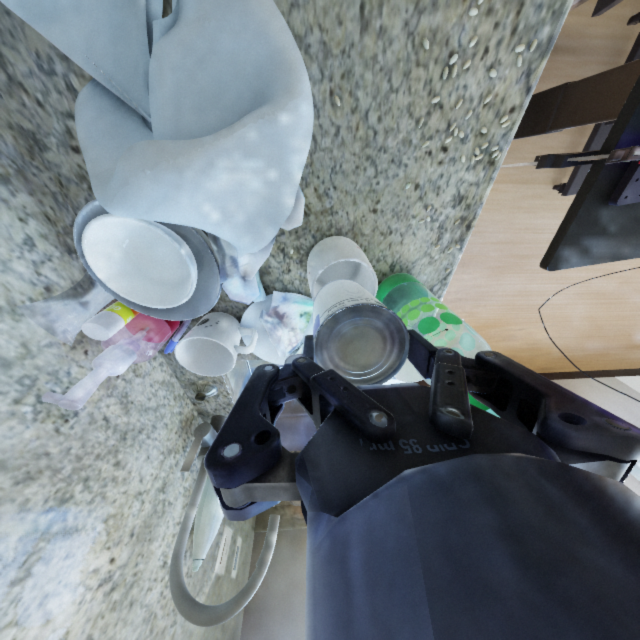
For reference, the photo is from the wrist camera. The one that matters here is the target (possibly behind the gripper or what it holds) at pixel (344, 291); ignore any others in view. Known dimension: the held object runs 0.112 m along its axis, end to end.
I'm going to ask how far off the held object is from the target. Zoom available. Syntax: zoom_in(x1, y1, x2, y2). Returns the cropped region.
zoom_in(210, 220, 430, 440)
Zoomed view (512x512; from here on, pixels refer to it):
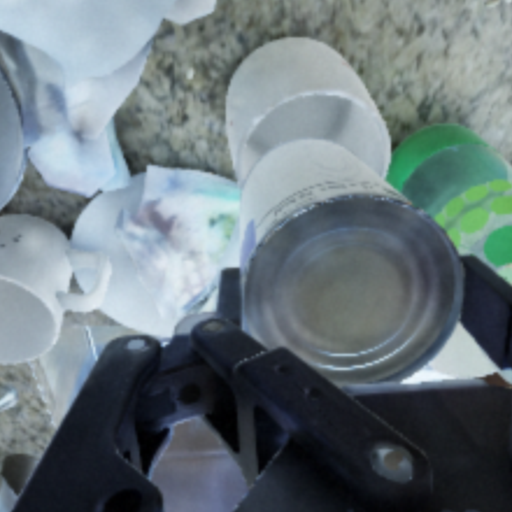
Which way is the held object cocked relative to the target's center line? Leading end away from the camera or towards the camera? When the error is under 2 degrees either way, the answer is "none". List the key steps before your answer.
If it were straight, the held object would be seen about 34° from end-on
It's seen about 19° from end-on
Its back end leans 34 - 19 = 15° towards the camera, so its leading end points away from the camera
Final answer: Away
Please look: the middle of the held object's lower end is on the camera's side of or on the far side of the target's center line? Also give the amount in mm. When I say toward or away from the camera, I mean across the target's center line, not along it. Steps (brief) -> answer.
Leading end at (307, 205), target at (313, 165)
Gap along the axis ≈ 17.0 mm
Pushed straight in, it lands at (302, 189)
Its miss has a component of 19.5 px away from the camera
Scale that way ≈ 1.5 px/mm
Offset = 19.5 / 1.5 = 13.0 mm
Final answer: Far side, 13.0 mm
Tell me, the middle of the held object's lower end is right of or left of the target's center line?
Left
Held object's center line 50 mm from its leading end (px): (321, 237)
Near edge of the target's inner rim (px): (292, 98)
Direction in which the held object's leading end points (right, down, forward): [-0.03, -0.35, 0.94]
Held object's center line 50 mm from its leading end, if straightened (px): (324, 262)
